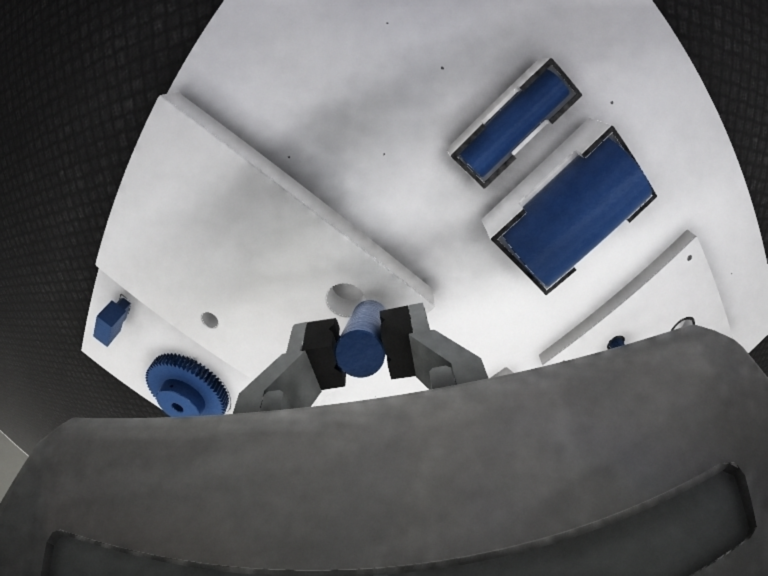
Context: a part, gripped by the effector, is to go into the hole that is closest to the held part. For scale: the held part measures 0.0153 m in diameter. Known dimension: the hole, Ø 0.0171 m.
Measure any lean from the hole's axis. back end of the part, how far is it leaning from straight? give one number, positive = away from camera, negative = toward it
-23.1°
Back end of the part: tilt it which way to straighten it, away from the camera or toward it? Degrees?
Away from the camera, 23.1°
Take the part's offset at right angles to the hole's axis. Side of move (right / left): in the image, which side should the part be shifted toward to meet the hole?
Left
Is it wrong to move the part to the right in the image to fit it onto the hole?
Yes
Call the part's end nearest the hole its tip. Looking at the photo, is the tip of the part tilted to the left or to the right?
To the right.
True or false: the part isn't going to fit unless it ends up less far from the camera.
True
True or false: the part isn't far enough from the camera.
False
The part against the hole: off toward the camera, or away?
away
